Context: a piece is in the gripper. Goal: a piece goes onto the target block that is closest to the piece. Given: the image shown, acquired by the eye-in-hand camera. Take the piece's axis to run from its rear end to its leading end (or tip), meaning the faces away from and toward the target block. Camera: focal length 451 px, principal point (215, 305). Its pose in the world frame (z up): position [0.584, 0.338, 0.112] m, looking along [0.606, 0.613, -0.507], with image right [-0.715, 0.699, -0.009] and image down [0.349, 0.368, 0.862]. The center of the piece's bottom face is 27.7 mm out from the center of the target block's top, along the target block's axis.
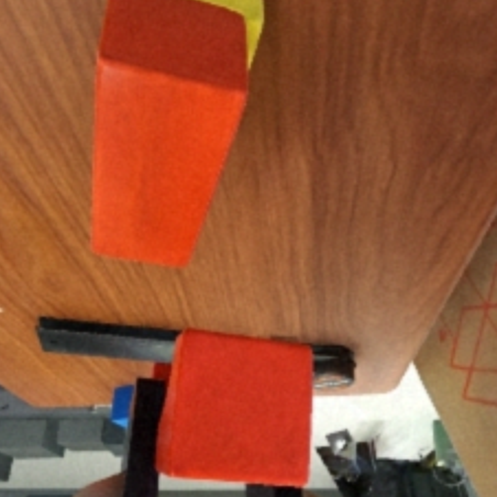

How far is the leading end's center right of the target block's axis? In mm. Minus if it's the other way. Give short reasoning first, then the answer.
Leading end at (217, 357), target block at (154, 192)
Gap along the axis ≈ 27.7 mm
Pushed straight on, it lands at (217, 272)
Its miss has a component of 66.7 px right
Scale that way ≈ 3.71 px/mm
Offset = 66.7 / 3.71 = 18.0 mm
Answer: +18.0

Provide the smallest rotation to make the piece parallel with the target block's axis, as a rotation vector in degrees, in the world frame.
[7, -13, 0]

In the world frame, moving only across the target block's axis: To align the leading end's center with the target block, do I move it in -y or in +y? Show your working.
Move right ≈ -18.0 mm, along [-0.66, 0.75, 0.00]
Move away from the camera ≈ -32.1 mm, along [0.75, 0.66, 0.00]
y: -18.0 × 0.75 + -32.1 × 0.66 = -34.7 mm
Answer: -y

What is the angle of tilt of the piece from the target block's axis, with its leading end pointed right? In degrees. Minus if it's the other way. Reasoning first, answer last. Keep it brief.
Leading end at (217, 357)
20 mm back along its center line: (210, 433)
If it were straight, that would be at (216, 430)
The difference has a component of 4.4 px left
At about 3.93 px/mm, that's 4.4 / 3.93 = 1.1 mm
Its rear end leans asin(1.1 / 20) = 3° that way, so its leading end points right
Answer: +3

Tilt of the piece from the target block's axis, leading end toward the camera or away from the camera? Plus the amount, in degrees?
Toward, 14°

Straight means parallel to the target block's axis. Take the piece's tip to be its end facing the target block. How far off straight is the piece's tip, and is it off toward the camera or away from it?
14°, toward the camera

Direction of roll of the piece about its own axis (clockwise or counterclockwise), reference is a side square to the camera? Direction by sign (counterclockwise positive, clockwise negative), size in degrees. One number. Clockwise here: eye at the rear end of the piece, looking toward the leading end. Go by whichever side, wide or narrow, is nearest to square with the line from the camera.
-13

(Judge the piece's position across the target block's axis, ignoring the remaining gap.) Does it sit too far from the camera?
Yes.

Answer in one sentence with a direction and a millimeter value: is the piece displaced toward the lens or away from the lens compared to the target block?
It is displaced 32.1 mm away from the lens.

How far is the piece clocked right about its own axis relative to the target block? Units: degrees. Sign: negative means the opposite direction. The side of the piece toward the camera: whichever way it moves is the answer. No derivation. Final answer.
0
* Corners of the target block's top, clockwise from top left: (94, 57), (251, 95), (189, 271), (89, 256)
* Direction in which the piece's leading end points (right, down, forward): [0.08, -0.95, 0.29]
